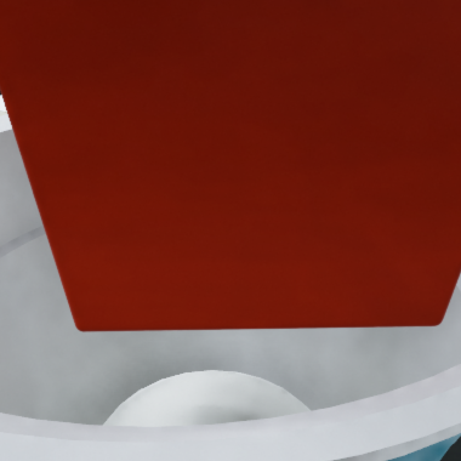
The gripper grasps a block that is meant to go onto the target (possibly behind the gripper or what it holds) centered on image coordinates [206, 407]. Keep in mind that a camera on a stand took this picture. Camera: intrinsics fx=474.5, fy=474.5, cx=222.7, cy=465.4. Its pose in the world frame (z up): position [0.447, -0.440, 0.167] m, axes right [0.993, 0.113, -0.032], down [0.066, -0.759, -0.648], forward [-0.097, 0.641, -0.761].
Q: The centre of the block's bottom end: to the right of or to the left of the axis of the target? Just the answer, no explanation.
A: Right

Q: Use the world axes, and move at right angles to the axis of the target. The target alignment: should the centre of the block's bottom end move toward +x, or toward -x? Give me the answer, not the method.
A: -x

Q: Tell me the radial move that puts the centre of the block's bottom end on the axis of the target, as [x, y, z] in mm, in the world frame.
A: [-8.6, -2.0, 0.0]

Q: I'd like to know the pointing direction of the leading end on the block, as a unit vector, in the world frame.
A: [0.00, 0.02, -1.00]

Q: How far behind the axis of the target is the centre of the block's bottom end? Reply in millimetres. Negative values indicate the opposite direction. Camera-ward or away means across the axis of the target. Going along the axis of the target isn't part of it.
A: 0.8

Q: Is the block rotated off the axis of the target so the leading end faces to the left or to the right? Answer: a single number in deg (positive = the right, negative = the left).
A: 0

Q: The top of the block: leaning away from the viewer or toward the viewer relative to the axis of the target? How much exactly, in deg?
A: Toward, 1°

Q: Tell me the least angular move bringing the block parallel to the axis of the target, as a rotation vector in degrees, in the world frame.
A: [-1, 0, 0]

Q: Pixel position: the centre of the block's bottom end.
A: [253, 244]

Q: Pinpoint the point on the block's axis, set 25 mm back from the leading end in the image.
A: [256, 14]

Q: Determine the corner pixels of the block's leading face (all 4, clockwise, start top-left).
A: [128, 188], [375, 181], [442, 329], [75, 335]

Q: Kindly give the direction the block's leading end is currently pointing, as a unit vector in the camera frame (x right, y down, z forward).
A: [0.03, 0.63, 0.77]

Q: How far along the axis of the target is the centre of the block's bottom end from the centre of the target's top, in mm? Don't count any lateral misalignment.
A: 31.6 mm

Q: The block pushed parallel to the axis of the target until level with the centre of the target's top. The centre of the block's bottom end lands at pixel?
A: [250, 403]
